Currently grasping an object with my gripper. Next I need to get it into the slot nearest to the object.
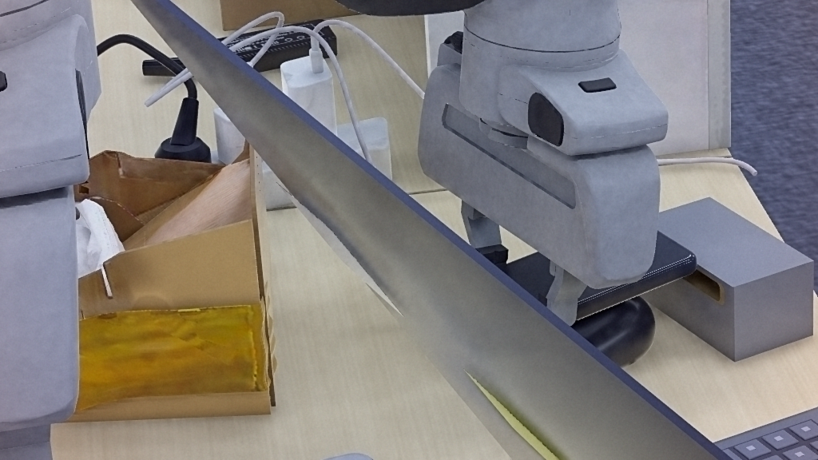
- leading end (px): (667, 240)
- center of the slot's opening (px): (684, 270)
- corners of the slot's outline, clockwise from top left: (650, 238), (720, 284), (720, 303), (650, 256)
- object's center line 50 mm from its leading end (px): (598, 268)
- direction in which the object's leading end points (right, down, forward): [0.86, -0.33, 0.40]
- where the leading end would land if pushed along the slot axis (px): (671, 239)

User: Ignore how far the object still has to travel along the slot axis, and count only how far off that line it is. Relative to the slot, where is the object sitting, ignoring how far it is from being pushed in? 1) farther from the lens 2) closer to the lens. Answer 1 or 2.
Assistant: 1

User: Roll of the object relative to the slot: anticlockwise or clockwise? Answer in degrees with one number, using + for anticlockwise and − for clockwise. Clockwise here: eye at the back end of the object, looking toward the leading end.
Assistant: 0

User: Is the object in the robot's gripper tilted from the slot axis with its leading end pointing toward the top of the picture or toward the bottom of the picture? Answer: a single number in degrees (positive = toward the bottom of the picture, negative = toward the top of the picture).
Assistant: -4

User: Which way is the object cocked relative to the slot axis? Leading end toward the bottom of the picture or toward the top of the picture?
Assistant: up
